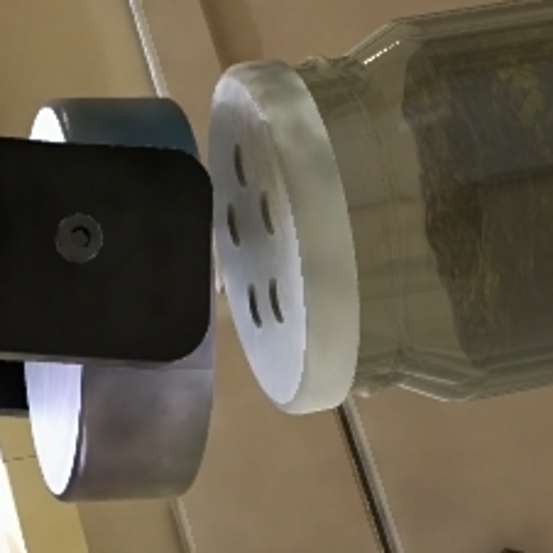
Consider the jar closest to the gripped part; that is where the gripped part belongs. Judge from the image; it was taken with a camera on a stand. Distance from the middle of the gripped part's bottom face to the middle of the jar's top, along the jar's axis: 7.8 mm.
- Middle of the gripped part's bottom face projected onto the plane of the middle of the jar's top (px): (241, 285)
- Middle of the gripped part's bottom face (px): (174, 297)
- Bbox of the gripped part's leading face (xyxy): [135, 97, 218, 497]
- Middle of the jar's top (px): (254, 241)
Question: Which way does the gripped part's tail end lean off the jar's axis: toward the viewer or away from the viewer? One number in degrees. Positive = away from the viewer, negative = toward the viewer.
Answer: 0
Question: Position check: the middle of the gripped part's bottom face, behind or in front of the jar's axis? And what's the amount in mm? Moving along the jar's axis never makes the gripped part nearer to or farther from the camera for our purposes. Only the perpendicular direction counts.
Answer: Behind, 9.5 mm
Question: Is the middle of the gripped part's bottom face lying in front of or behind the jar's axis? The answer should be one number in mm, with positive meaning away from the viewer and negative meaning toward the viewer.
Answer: 9.5
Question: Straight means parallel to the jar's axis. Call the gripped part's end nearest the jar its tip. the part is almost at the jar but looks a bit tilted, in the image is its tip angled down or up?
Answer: its tip is angled down.
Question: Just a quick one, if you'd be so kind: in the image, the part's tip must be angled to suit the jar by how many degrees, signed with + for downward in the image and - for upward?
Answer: -8°
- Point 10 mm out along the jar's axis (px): (165, 257)
